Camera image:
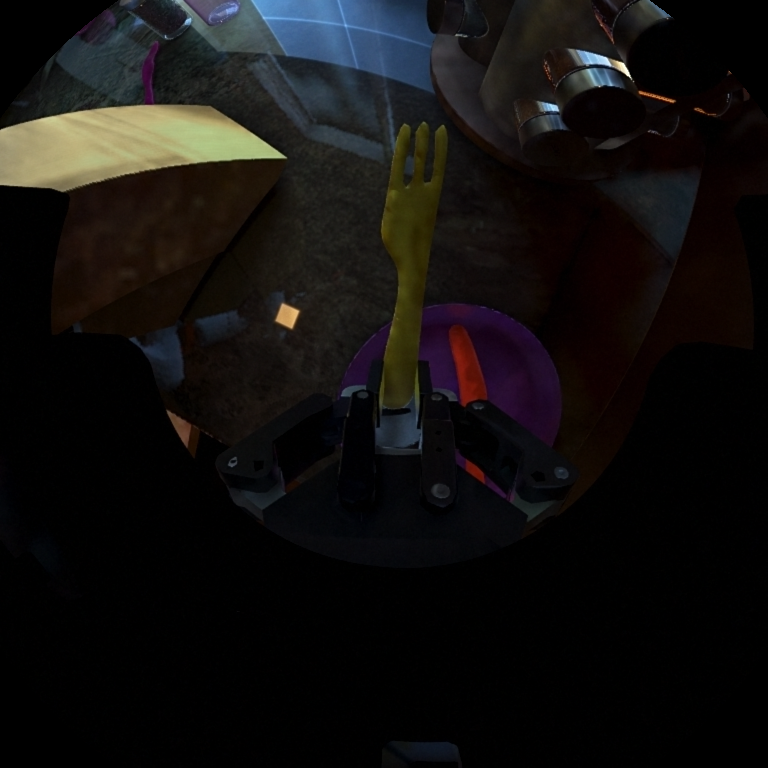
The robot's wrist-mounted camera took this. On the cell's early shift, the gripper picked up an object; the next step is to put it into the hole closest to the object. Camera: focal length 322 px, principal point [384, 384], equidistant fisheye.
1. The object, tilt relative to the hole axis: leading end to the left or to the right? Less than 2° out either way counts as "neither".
Left
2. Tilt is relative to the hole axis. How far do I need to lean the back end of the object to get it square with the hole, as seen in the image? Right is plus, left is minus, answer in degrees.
-6.2°
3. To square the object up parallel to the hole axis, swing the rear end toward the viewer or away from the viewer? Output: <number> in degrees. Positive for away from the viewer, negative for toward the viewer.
0.8
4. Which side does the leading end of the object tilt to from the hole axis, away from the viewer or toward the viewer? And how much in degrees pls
0.8° away
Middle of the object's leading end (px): [393, 408]
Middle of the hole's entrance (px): [393, 411]
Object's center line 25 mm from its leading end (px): [396, 380]
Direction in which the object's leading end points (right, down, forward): [-0.05, 0.71, 0.71]
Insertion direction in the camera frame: [0.06, 0.72, 0.70]
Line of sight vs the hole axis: 40.8°
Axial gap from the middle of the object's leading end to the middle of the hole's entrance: 3 mm
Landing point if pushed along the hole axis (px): [394, 411]
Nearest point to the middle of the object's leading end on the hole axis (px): [392, 408]
